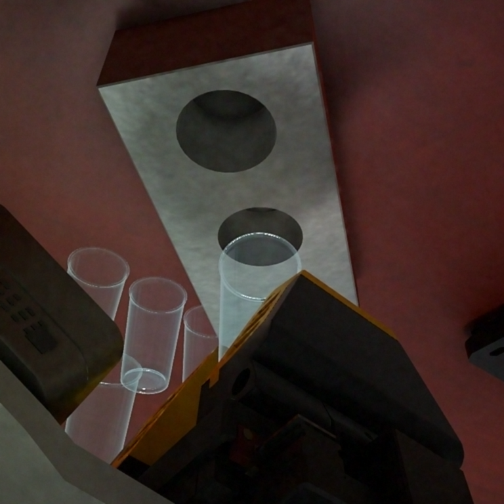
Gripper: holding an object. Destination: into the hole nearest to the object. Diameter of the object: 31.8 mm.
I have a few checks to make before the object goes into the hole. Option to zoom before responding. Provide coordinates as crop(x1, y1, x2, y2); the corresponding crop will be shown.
crop(190, 160, 390, 360)
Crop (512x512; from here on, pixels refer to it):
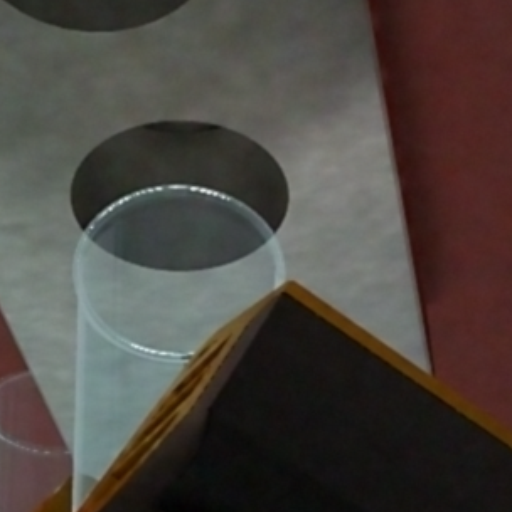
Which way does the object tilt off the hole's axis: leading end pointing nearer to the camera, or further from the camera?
Further
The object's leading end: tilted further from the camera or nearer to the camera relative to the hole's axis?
Further
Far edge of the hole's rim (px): (178, 271)
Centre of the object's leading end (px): (178, 273)
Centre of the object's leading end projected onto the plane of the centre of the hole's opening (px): (179, 199)
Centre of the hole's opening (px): (179, 199)
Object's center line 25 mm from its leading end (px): (175, 376)
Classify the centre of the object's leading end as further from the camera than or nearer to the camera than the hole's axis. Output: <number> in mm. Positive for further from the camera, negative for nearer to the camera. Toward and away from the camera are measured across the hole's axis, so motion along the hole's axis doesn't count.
-0.2
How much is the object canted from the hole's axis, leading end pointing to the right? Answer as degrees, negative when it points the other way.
0.8
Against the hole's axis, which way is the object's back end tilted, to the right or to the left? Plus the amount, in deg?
Left, 0.8°
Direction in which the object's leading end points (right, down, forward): [0.03, -0.55, 0.84]
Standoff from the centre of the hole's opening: 15.5 mm
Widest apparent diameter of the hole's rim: 219 px
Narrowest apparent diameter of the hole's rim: 151 px
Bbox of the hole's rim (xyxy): [70, 120, 289, 271]
